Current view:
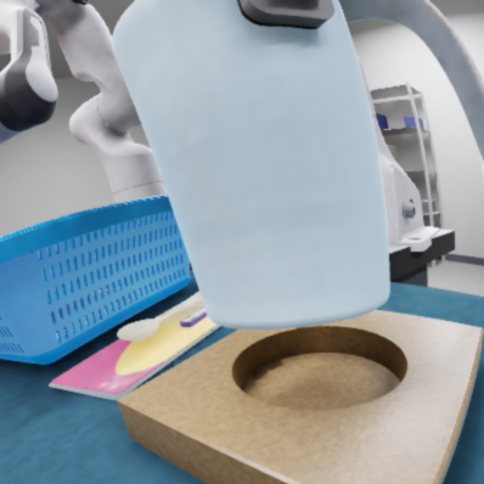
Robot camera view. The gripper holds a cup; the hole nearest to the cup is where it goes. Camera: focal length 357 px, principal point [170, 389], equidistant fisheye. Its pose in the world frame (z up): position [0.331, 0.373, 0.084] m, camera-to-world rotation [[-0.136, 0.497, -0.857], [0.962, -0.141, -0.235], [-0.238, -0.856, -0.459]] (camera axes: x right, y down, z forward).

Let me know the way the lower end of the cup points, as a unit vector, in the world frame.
[0.10, 0.01, -0.99]
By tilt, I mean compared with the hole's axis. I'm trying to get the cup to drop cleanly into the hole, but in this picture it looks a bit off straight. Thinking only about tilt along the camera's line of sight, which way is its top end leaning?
Away from the camera
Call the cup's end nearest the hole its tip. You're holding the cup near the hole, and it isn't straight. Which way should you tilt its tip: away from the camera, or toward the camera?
away
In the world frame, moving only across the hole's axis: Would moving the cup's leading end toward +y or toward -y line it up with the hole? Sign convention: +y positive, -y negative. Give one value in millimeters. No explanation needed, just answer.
+7.6
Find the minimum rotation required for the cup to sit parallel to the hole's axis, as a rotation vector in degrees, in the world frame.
[-1, 6, 0]
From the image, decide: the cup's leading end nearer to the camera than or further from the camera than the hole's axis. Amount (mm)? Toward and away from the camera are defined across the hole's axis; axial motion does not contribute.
9.7 mm nearer
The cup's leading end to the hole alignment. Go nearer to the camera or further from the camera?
further
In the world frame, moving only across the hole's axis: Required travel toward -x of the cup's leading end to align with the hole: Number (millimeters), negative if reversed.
+8.4
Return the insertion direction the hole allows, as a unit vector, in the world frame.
[0.00, 0.00, -1.00]
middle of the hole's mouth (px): [319, 359]
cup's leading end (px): [298, 304]
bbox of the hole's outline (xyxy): [231, 326, 407, 410]
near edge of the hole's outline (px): [323, 410]
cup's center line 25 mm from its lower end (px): [285, 231]
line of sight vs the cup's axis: 78°
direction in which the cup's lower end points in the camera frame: [0.23, 0.90, 0.37]
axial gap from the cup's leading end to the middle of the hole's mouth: 26.0 mm
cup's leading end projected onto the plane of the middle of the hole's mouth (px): [304, 371]
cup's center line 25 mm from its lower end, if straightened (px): [288, 232]
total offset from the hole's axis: 11.3 mm
